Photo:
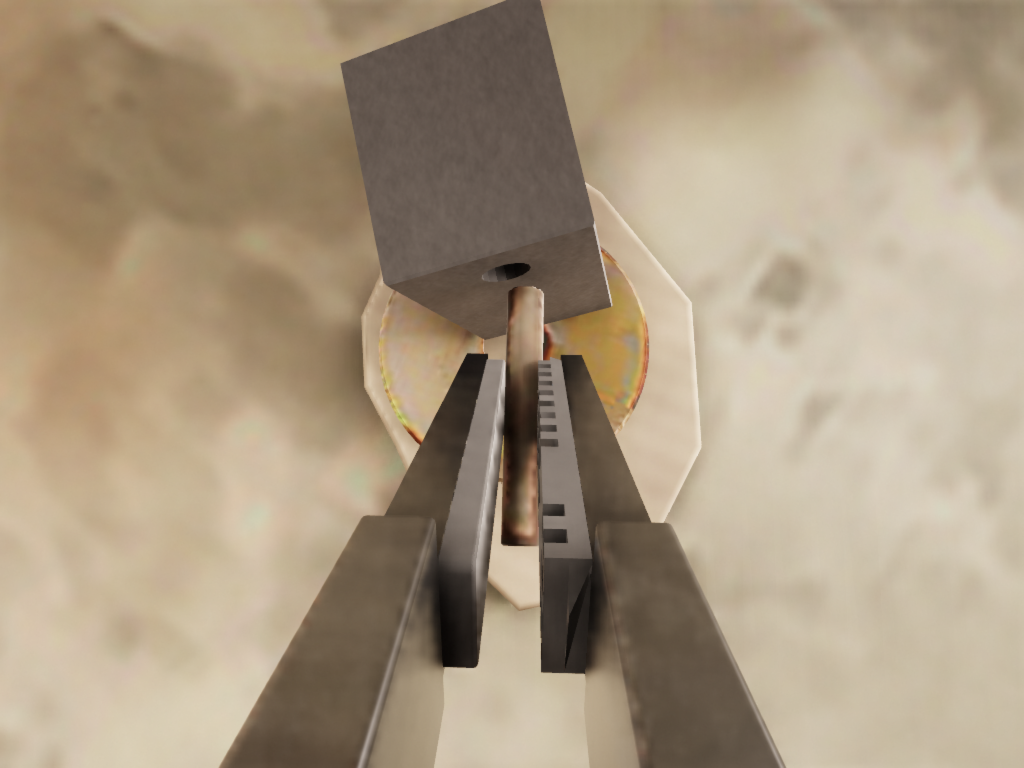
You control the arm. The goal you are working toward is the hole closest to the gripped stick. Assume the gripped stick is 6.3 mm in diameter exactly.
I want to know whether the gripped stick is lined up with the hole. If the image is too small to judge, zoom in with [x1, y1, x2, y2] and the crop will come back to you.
[370, 220, 650, 500]
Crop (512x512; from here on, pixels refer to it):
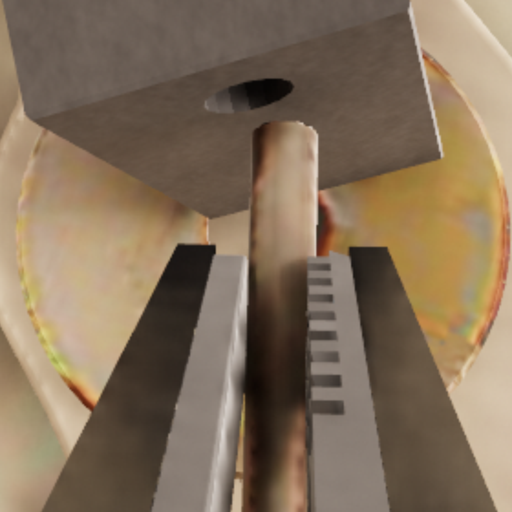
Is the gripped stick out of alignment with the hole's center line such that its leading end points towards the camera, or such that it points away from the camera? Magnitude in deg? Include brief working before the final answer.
If it were straight, the gripped stick would be seen about 75° from end-on
It's seen about 66° from end-on
Its rear end leans 75 - 66 = 9° towards the camera, so its leading end points away from the camera
Answer: 9 degrees away
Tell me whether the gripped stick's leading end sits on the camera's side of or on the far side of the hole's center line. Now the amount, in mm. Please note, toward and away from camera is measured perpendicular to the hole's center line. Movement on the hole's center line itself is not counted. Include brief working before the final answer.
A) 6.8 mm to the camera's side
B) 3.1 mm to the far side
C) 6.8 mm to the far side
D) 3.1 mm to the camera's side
Leading end at (284, 132), hole at (248, 96)
Gap along the axis ≈ 3.4 mm
Pushed straight in, it lands at (276, 99)
Its miss has a component of 9.6 px away from the camera
Scale that way ≈ 3.14 px/mm
Offset = 9.6 / 3.14 = 3.1 mm
Answer: B
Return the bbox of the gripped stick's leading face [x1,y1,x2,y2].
[251, 118, 317, 145]
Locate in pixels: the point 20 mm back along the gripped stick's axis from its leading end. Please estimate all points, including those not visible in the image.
(280, 333)
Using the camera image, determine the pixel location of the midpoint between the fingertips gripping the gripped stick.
(281, 311)
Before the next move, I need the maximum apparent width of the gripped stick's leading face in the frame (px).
66
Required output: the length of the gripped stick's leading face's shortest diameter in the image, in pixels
27
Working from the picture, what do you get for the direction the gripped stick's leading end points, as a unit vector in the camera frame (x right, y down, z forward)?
[0.02, -0.97, 0.25]
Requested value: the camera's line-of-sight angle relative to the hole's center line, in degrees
73
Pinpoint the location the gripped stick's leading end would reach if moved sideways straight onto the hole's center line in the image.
(256, 130)
